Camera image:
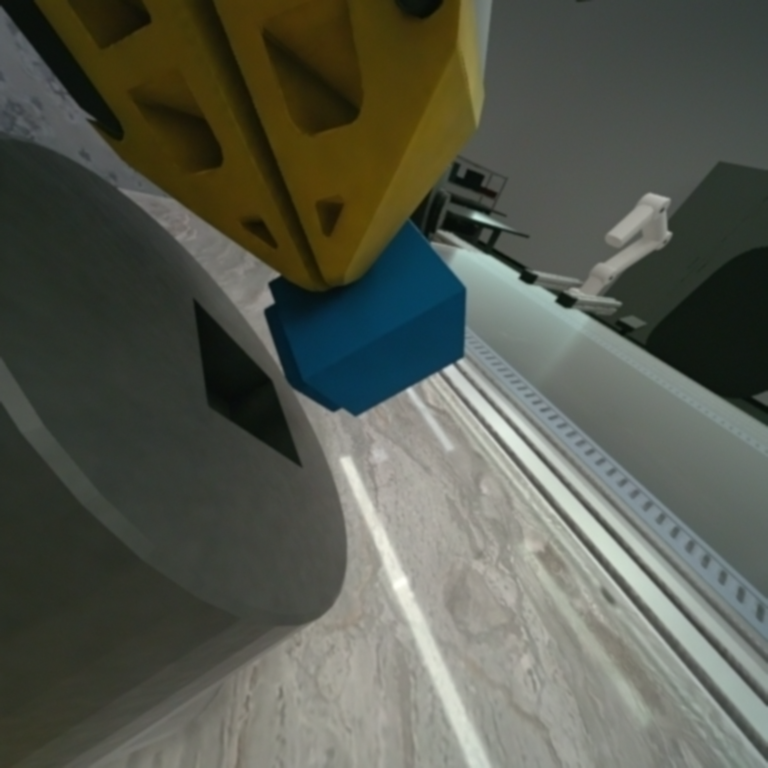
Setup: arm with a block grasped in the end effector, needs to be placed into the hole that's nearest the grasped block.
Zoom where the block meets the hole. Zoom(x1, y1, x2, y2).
zoom(110, 190, 470, 550)
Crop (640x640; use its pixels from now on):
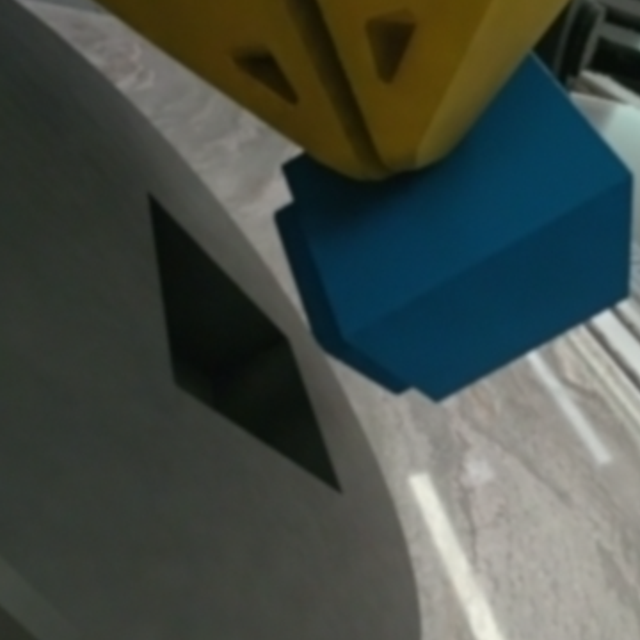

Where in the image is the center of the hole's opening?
(251, 352)

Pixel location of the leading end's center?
(340, 310)

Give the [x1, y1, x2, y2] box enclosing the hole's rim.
[146, 189, 343, 495]

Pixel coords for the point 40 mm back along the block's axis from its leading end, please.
(560, 185)

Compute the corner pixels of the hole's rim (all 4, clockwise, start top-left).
(146, 189), (288, 337), (343, 495), (173, 384)

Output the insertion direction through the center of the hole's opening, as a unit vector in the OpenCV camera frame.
[-0.86, 0.49, -0.12]

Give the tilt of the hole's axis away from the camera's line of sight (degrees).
73.9°

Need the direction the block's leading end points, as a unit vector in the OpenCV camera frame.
[-0.87, 0.48, 0.05]

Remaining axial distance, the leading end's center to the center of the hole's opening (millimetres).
13 mm

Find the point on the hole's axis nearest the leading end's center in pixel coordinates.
(334, 308)

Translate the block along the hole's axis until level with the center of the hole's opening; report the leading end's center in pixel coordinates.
(262, 352)

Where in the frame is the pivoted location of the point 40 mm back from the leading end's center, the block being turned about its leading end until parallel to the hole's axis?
(551, 196)

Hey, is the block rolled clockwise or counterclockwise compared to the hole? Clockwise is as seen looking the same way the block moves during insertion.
Counterclockwise

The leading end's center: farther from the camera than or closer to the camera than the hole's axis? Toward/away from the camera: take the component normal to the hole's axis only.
Farther

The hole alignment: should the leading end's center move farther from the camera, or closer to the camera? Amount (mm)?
Closer, 5 mm

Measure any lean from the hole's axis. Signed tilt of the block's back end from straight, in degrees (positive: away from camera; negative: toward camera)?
-9.9°

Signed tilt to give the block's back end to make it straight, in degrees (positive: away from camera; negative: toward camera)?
+9.9°
